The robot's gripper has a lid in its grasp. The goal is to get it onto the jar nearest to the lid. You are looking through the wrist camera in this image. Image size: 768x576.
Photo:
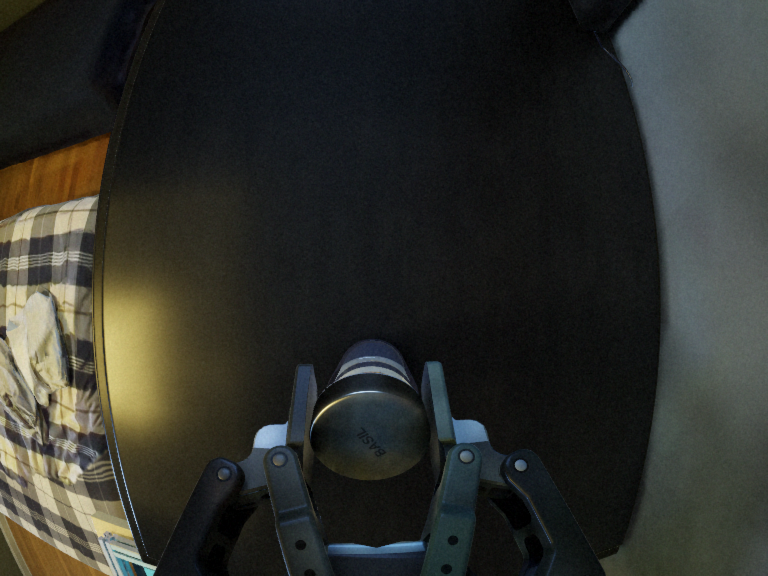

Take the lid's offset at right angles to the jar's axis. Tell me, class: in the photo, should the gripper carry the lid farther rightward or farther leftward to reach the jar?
It should carry it farther rightward.

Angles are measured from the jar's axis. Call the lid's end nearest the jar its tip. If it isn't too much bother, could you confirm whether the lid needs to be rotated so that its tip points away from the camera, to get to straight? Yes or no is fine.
Yes

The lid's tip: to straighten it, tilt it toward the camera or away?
Away, by 19°.

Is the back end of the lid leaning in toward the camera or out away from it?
away
